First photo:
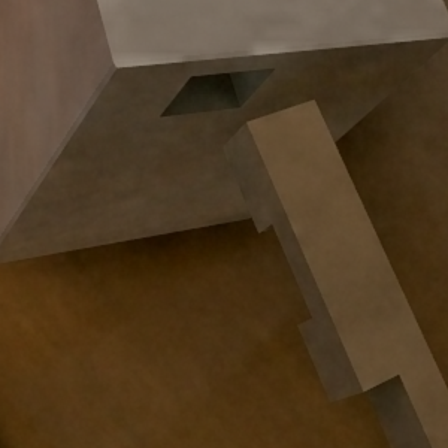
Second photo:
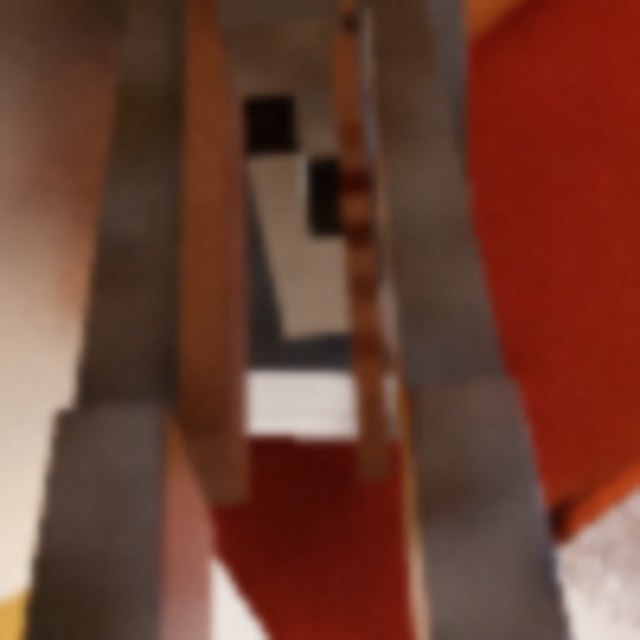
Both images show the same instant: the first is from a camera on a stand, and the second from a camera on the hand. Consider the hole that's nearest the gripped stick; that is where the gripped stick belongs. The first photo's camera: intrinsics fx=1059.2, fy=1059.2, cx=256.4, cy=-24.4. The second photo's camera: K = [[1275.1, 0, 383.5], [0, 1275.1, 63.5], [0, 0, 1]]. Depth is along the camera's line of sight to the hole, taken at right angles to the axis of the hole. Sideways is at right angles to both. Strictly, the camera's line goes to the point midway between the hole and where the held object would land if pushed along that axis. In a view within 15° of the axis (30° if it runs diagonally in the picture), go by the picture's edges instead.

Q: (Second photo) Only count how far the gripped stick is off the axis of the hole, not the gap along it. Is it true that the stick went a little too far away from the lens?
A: No
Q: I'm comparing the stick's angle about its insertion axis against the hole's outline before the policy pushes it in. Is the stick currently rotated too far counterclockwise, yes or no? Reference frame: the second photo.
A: Yes.
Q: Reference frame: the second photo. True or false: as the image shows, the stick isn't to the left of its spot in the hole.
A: False
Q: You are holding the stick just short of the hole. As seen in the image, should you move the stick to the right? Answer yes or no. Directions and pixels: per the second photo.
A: Yes
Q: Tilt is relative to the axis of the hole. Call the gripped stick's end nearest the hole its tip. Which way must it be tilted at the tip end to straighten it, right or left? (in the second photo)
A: left
